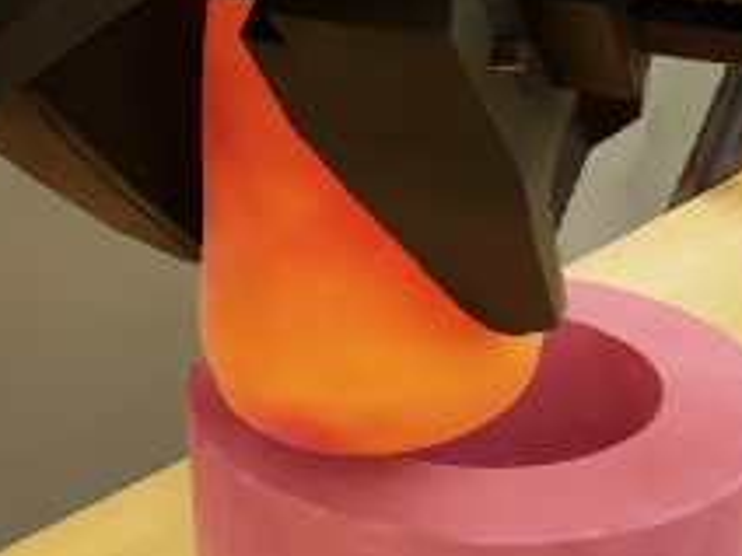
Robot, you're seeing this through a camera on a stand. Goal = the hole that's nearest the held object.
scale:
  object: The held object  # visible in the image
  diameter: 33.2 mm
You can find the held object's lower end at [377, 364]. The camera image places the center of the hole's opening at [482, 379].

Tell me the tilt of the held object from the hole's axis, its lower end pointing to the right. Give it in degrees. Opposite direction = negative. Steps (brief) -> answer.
Lower end at [377, 364]
10 mm back along its center line: [370, 277]
If it were straight, that would be at [377, 269]
The difference has a component of 6.5 px to the left
At about 10.56 px/mm, that's 6.5 / 10.56 = 0.6 mm
Its top leans asin(0.6 / 10) = 3° that way, so its lower end points to the right
Final answer: 3
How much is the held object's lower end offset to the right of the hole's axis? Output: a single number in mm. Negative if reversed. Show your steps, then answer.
Lower end at [377, 364], hole at [482, 379]
Gap along the axis ≈ 2.6 mm
Pushed straight in, it lands at [377, 387]
Its miss has a component of 104.7 px to the left
Scale that way ≈ 10.04 px/mm
Offset = 104.7 / 10.04 = 10.4 mm
Final answer: -10.4
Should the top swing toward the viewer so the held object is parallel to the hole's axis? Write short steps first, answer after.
If it were straight, the held object would be seen about 64° from end-on
It's seen about 55° from end-on
Its top leans 64 - 55 = 9° toward the viewer, so its lower end points away from the viewer
Final answer: no
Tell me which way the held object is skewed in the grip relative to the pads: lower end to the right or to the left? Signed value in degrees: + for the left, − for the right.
1
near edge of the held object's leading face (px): [372, 466]
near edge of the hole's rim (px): [487, 468]
